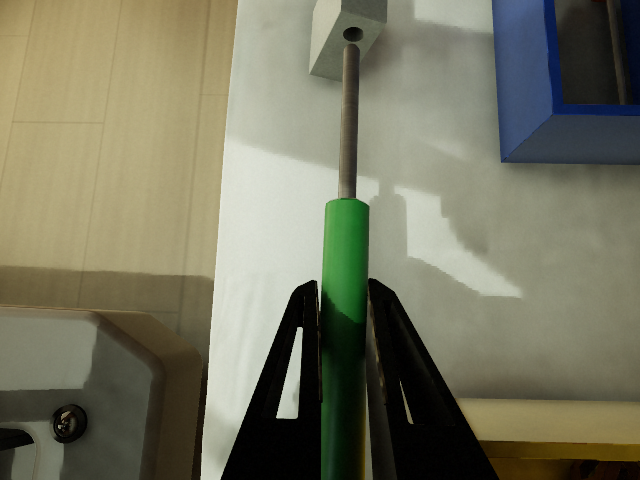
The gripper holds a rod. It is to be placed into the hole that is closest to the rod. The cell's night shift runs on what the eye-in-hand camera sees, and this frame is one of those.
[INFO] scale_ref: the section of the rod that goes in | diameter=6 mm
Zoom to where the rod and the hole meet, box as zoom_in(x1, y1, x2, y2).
zoom_in(270, 0, 430, 160)
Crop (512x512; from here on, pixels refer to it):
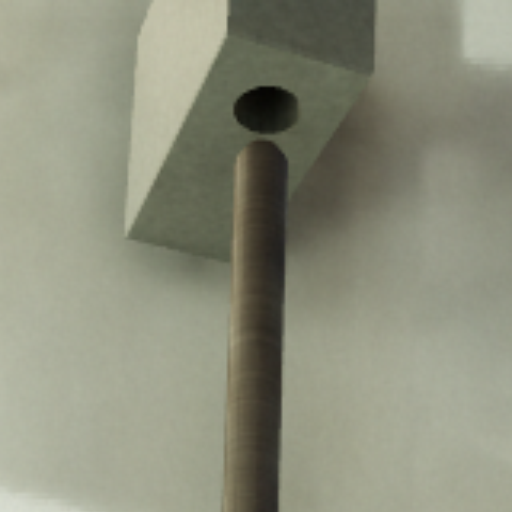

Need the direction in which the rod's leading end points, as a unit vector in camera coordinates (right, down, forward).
[0.05, -0.97, 0.24]

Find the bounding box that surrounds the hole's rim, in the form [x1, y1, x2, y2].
[233, 86, 301, 133]

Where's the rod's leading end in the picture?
(261, 149)

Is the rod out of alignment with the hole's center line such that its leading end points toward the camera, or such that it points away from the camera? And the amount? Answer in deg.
away, 3°

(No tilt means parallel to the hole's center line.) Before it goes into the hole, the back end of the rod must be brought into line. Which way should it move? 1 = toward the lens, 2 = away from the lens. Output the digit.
2

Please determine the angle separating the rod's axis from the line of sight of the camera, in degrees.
50°

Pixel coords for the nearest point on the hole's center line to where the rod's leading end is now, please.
(264, 180)

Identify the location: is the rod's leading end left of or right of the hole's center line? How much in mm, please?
0 mm

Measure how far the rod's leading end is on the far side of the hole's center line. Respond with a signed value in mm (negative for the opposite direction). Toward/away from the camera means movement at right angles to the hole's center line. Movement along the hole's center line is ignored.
-5

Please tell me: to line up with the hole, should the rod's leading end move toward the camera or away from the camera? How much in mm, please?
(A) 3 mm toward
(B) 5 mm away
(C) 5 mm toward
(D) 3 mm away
B

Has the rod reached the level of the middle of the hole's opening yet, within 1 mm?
no

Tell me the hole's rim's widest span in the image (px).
68 px

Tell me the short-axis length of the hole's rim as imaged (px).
47 px

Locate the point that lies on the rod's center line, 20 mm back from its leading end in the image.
(256, 305)

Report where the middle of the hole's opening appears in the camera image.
(267, 110)

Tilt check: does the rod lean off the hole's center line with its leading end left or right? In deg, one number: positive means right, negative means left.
-1

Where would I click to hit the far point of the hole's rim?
(266, 133)

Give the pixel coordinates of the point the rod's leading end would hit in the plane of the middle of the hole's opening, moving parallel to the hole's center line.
(265, 77)

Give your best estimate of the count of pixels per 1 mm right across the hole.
8.4

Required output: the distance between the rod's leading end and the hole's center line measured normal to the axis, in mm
5 mm
